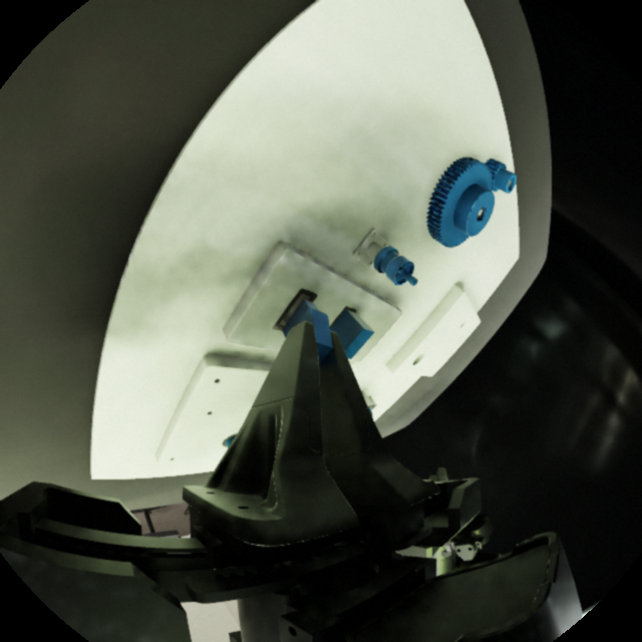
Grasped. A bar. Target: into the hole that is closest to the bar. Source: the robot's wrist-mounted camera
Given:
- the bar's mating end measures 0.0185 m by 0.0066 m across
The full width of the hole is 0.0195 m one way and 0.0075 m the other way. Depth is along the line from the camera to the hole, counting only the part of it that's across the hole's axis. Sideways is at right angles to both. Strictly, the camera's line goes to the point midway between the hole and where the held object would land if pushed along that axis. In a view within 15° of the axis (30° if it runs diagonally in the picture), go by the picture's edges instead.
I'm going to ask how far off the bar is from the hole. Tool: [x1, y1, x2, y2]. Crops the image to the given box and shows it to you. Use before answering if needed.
[240, 260, 350, 370]
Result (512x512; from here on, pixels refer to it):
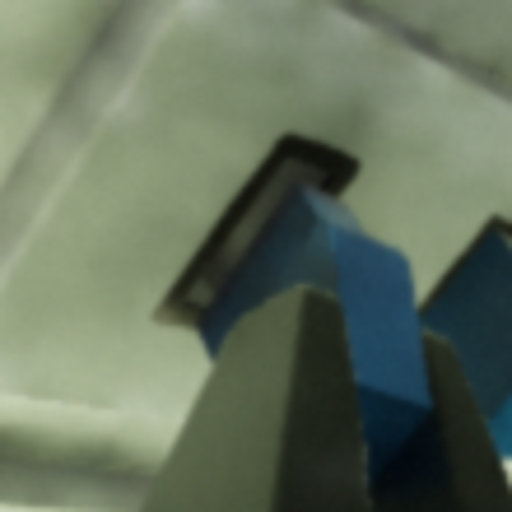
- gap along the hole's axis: 4 mm
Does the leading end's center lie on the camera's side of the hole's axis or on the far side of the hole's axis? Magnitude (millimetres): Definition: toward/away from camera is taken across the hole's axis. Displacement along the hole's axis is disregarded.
0 mm
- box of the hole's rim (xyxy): [179, 156, 336, 317]
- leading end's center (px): (269, 264)
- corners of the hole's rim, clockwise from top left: (287, 156), (336, 175), (231, 317), (179, 305)
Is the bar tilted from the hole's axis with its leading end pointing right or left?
right
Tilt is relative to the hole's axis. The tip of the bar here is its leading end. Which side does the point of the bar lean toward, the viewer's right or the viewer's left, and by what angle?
The viewer's right, 6°
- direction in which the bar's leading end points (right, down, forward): [-0.36, -0.57, 0.74]
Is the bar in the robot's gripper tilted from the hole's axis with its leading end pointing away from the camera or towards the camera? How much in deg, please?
away, 12°
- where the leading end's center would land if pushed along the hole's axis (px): (252, 241)
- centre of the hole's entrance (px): (257, 240)
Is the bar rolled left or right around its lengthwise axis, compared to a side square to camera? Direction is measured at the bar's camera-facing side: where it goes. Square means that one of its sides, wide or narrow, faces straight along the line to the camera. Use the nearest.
left
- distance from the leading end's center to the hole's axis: 1 mm
